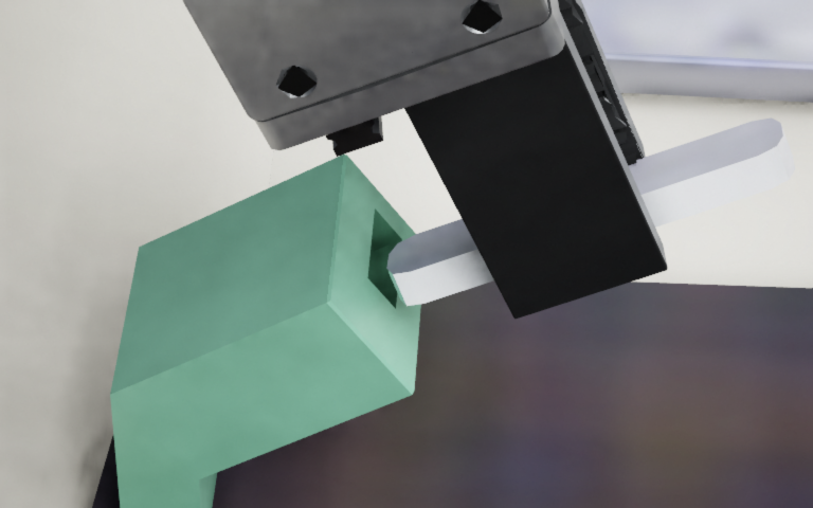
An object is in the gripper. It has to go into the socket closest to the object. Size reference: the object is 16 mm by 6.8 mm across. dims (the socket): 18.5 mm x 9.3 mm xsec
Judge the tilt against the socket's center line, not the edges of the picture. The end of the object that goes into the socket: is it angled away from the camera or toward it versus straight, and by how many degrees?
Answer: Toward the camera, 13°
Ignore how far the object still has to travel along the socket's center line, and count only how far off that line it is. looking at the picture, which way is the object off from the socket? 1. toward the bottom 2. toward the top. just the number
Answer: 1
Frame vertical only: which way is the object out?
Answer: Toward the bottom
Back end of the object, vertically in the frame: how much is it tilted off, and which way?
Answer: 4°, down
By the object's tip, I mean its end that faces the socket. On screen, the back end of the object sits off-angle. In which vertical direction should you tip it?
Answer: Up
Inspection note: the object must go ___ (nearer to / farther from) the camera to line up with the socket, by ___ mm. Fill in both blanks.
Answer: Farther from, 5.4 mm
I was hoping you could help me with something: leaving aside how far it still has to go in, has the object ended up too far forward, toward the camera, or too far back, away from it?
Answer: forward
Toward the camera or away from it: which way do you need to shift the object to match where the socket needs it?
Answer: Away
